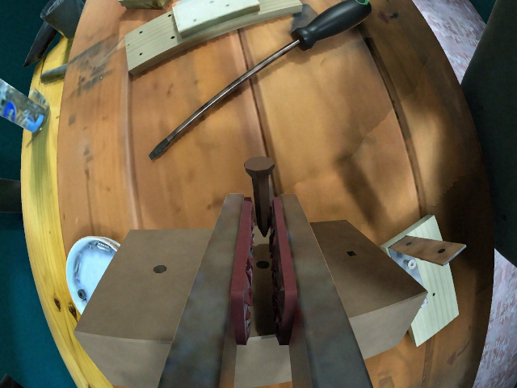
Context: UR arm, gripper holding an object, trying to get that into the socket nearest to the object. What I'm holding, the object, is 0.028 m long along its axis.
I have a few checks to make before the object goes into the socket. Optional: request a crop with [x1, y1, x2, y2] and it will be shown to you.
[210, 130, 370, 290]
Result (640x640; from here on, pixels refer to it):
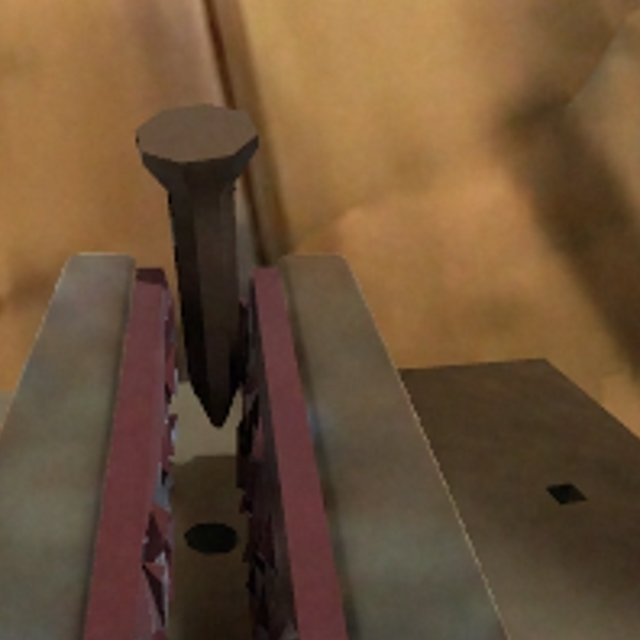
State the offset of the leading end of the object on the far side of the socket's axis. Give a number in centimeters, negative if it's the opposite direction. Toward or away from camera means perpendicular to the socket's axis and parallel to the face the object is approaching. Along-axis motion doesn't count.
0.00
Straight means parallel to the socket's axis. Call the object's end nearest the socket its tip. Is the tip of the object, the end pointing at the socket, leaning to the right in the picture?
Yes
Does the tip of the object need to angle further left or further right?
Further left
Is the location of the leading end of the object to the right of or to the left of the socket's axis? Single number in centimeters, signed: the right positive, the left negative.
0.00
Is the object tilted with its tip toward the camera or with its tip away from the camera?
It's tilted 17° with its tip away from the camera.
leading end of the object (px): (218, 424)
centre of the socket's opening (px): (212, 538)
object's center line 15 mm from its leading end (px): (207, 283)
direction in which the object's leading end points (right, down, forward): [0.07, 0.81, 0.58]
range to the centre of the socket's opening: 8.5 cm
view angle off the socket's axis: 54 degrees
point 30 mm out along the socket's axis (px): (227, 216)
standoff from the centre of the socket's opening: 1.18 cm
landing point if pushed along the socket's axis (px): (212, 538)
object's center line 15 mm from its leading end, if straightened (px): (226, 255)
